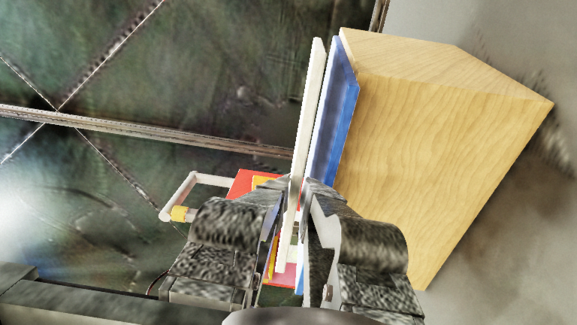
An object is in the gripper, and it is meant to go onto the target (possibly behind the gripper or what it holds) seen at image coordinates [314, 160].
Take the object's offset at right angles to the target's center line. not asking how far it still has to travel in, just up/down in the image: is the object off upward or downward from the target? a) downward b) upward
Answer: b
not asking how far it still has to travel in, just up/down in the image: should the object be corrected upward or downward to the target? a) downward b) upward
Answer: a
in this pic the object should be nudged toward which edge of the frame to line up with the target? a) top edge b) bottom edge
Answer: b
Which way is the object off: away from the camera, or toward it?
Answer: toward
